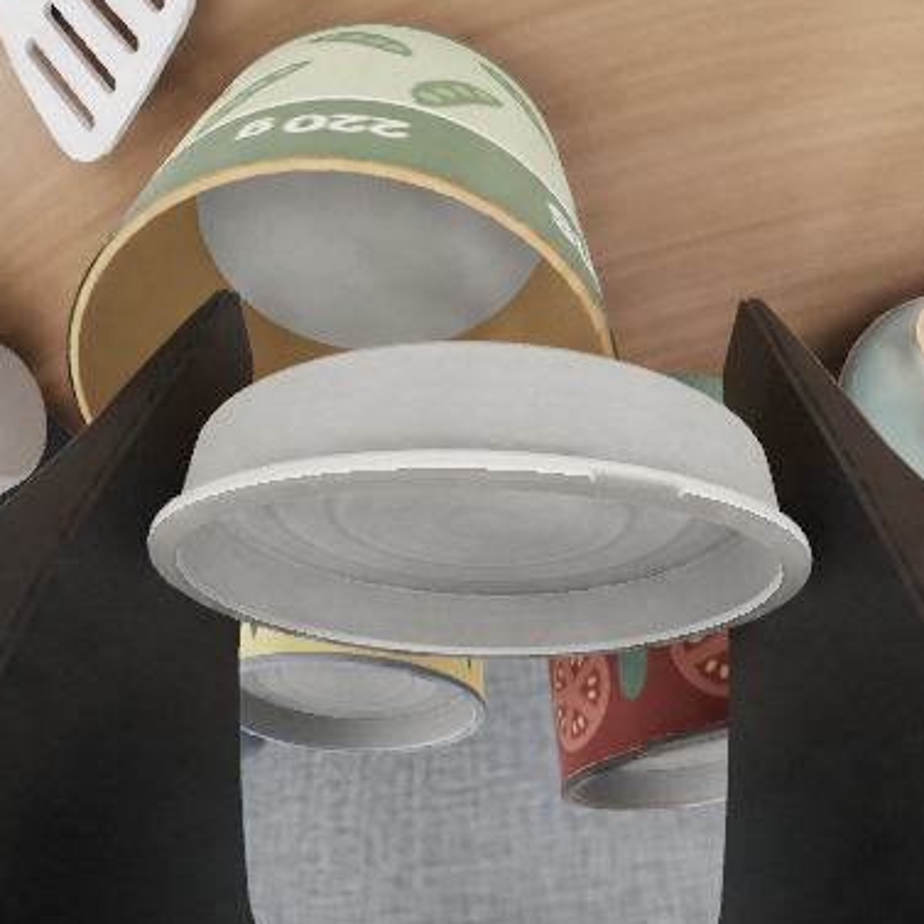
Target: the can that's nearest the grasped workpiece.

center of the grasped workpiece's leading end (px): (480, 506)
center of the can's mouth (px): (333, 423)
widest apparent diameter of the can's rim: 533 px
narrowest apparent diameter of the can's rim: 390 px
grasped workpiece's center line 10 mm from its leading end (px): (477, 599)
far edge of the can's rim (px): (344, 568)
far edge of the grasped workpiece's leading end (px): (456, 581)
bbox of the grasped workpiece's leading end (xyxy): [196, 336, 766, 582]
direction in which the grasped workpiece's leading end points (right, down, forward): [0.00, -0.90, 0.43]
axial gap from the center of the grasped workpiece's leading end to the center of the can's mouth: 9.4 mm
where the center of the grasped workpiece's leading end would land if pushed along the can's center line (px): (477, 439)
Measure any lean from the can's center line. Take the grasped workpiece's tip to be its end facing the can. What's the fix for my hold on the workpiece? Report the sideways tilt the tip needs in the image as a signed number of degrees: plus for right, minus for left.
-2°
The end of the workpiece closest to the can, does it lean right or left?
It leans right.
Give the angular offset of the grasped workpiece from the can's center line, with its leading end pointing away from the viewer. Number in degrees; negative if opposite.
-15
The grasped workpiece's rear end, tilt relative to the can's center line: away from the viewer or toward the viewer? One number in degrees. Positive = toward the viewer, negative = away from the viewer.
-15
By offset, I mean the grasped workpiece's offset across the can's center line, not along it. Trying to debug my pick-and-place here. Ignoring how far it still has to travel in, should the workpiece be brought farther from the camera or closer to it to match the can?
Closer
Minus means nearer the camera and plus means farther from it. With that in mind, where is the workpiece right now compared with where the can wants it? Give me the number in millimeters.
+1.2 mm
